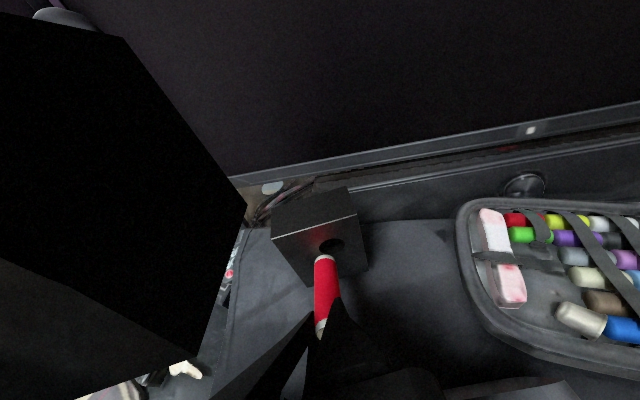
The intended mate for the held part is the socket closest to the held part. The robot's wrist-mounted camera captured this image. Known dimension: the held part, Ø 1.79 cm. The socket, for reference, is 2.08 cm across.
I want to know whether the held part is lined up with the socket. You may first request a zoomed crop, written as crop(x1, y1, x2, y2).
crop(260, 210, 410, 360)
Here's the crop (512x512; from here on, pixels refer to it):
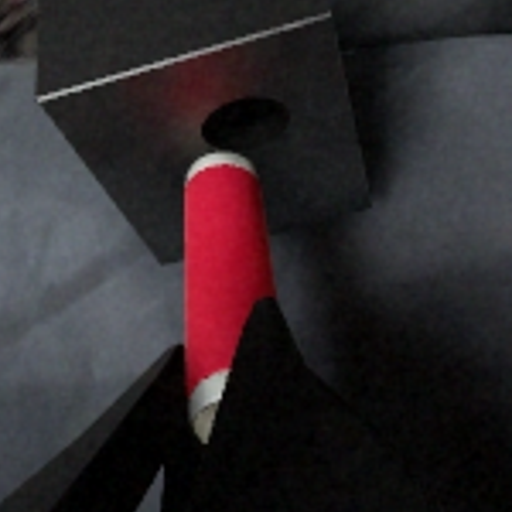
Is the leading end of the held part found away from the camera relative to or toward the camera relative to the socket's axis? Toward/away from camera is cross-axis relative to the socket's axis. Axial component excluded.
Away
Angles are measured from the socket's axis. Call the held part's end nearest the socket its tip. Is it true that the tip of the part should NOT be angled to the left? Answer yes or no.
no
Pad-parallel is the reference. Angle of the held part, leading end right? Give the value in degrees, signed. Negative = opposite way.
2
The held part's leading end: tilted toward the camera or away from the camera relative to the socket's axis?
Away
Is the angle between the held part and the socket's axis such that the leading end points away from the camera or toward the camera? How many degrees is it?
Away, 17°
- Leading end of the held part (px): (221,178)
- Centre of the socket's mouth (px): (245,125)
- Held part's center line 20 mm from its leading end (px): (226,245)
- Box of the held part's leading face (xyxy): [186, 151, 256, 204]
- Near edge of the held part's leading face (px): (216,151)
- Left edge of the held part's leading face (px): (186,183)
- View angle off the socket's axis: 56°
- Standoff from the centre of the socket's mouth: 5.1 mm
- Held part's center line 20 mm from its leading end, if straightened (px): (236,259)
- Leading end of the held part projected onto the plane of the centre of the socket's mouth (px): (218,159)
